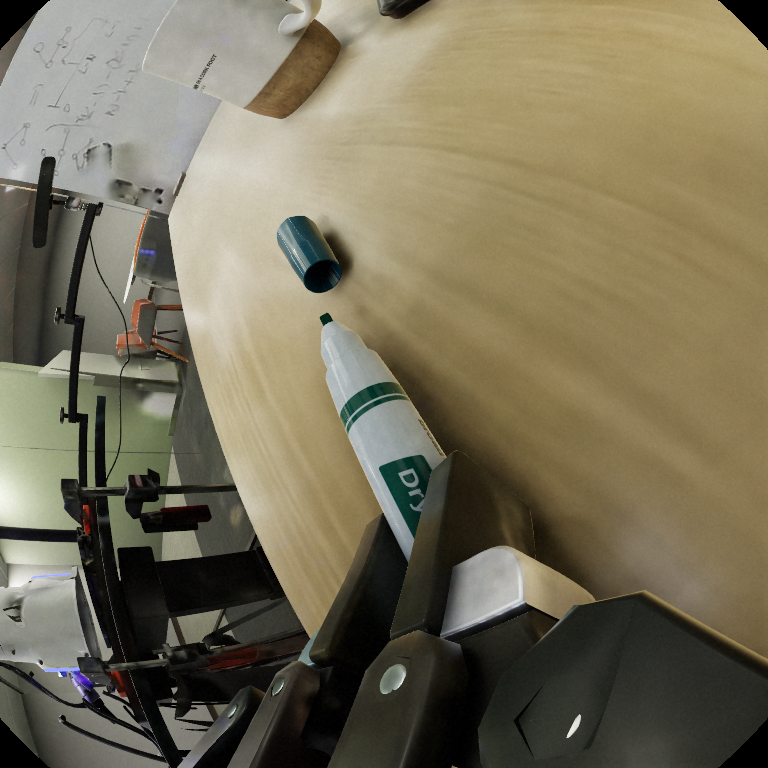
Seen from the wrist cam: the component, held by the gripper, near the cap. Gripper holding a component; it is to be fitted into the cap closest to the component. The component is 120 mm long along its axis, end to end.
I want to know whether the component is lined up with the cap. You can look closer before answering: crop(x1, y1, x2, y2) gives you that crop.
crop(220, 240, 380, 400)
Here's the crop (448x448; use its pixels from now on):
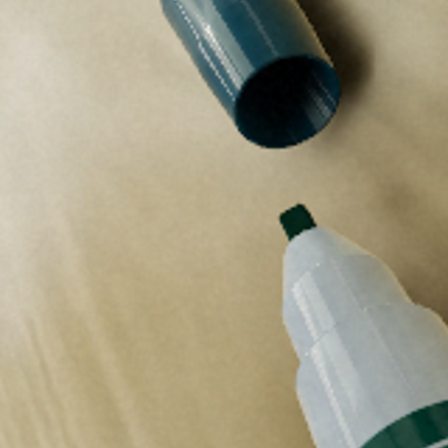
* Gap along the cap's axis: 0.0158 m
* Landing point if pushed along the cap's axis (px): (252, 136)
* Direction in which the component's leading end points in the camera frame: [-0.43, -0.72, 0.54]
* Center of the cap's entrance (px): (288, 102)
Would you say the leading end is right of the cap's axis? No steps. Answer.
No
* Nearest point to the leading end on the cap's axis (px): (333, 176)
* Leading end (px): (293, 213)
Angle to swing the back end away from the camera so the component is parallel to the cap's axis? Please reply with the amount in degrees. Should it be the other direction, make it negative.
1
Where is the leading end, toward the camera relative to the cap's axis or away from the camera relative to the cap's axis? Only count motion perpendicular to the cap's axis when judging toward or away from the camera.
Away
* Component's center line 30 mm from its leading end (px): (397, 409)
